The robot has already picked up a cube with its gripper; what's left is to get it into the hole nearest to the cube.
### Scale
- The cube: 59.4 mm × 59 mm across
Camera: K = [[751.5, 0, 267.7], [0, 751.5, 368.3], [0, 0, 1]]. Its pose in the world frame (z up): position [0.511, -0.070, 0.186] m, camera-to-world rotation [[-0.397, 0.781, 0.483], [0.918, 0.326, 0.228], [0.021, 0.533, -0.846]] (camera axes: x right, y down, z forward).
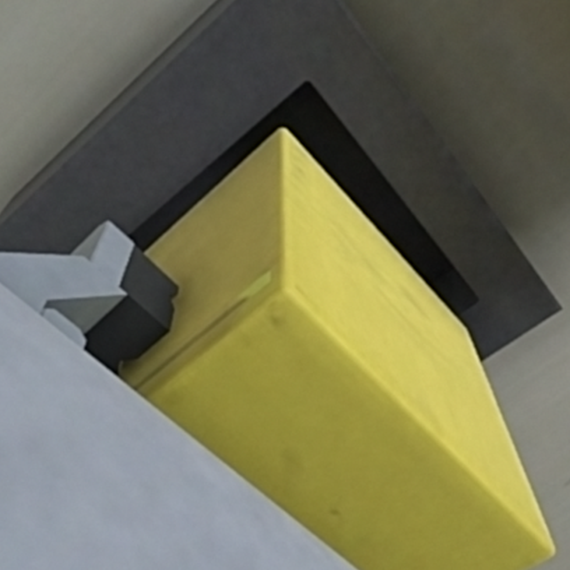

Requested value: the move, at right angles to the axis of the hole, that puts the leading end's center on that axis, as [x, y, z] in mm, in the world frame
[-5.9, 0.6, 0.0]

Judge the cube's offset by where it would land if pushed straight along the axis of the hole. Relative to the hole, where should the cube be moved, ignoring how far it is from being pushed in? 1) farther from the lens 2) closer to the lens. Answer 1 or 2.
2

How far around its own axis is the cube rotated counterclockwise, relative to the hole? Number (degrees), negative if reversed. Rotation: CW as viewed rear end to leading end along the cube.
3

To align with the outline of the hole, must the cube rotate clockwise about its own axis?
Yes

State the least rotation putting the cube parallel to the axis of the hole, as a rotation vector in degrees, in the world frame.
[-1, -2, 0]

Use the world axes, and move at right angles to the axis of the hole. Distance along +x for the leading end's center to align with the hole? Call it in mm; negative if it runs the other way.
-5.9

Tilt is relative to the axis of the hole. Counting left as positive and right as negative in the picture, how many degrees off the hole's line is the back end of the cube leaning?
2°

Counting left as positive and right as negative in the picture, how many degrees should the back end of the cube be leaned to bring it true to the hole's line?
-2°

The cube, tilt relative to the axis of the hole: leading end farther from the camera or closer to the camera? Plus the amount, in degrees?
Closer, 1 degree

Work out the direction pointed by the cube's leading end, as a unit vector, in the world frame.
[-0.04, 0.02, -1.00]

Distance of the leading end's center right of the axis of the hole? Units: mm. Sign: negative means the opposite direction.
-3.3

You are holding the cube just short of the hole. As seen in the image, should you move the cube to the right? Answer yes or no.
Yes

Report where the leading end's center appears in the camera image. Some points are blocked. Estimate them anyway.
[272, 322]

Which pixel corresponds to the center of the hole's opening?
[284, 288]

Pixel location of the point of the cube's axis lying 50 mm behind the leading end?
[270, 482]

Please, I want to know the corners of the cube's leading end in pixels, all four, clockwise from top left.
[75, 315], [282, 123], [467, 329], [264, 470]

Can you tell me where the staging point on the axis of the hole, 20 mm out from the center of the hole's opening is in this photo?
[289, 333]

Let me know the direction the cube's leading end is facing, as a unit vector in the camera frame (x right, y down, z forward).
[0.01, -0.56, 0.83]

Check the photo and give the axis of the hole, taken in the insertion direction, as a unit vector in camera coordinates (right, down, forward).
[-0.02, -0.53, 0.85]

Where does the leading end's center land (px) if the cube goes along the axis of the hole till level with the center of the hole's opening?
[271, 309]

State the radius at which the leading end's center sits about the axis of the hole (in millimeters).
6.0 mm
